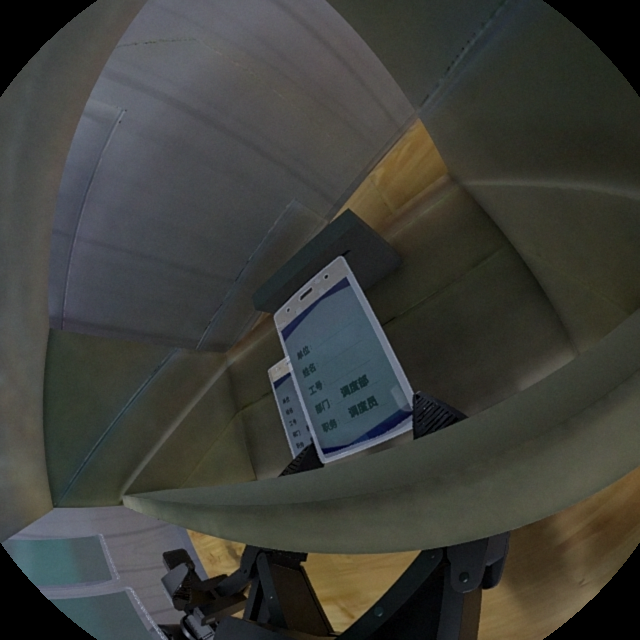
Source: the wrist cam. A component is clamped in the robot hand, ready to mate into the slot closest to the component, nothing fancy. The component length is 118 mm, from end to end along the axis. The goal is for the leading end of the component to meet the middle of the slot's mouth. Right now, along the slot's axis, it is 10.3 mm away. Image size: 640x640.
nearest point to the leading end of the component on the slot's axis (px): (316, 289)
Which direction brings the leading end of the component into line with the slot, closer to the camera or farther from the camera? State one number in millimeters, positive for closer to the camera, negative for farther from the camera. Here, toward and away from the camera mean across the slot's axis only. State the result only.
-9.3
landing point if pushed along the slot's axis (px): (299, 276)
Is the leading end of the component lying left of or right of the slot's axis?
left
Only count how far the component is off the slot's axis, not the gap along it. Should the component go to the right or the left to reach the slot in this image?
The right
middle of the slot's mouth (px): (312, 279)
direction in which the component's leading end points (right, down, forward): [-0.33, -0.81, 0.48]
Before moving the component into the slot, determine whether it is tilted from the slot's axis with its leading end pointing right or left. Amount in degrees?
left, 2°
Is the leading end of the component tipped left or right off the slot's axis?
left
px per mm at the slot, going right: 1.3
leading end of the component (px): (303, 287)
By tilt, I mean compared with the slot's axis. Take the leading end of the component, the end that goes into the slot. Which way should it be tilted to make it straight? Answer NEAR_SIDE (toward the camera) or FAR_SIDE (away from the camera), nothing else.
NEAR_SIDE
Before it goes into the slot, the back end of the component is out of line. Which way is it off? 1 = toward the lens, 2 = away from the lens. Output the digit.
1
